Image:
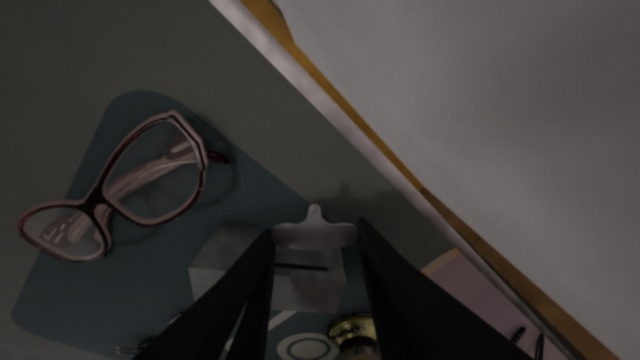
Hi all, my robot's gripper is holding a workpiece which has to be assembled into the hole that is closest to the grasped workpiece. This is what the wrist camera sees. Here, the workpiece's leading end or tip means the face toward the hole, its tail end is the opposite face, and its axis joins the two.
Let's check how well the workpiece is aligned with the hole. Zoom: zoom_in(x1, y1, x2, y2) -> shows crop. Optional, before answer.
zoom_in(190, 170, 370, 350)
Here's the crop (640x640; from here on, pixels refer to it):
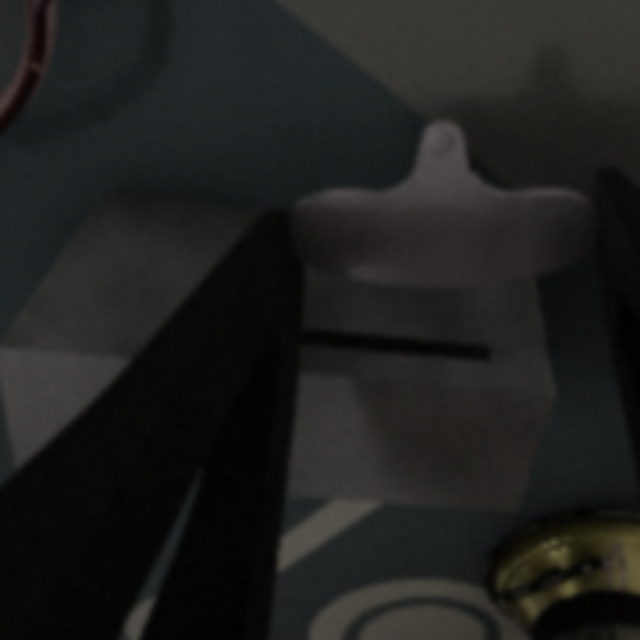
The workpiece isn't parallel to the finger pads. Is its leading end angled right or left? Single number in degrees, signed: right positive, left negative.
-5
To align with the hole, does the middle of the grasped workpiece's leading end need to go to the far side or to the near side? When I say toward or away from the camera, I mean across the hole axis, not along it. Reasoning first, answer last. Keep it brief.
Leading end at (441, 284), hole at (355, 341)
Gap along the axis ≈ 20.3 mm
Pushed straight in, it lands at (422, 378)
Its miss has a component of 26.5 px to the near side
Scale that way ≈ 5.43 px/mm
Offset = 26.5 / 5.43 = 4.9 mm
=> Far side
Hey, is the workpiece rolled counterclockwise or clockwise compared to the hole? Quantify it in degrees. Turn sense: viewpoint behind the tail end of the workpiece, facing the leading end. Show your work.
Across its leading end, its midline runs from (360, 284) to (522, 283)
Matched to the hole, that would run from (360, 284) to (522, 283)
So it's rolled about 0°
=> 0 degrees
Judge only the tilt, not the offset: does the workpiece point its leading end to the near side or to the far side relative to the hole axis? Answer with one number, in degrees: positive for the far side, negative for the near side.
0
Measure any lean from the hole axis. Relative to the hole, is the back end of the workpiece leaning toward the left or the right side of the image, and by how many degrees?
Toward the left side, 9 degrees
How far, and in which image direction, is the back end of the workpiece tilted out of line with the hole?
9° to the left
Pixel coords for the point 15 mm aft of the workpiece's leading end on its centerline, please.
(442, 201)
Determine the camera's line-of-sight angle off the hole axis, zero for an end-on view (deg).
40
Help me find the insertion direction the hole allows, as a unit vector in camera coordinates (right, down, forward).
[-0.17, 0.89, 0.42]
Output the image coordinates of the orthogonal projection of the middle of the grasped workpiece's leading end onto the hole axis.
(368, 247)
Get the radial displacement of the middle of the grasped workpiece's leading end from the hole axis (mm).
12.5
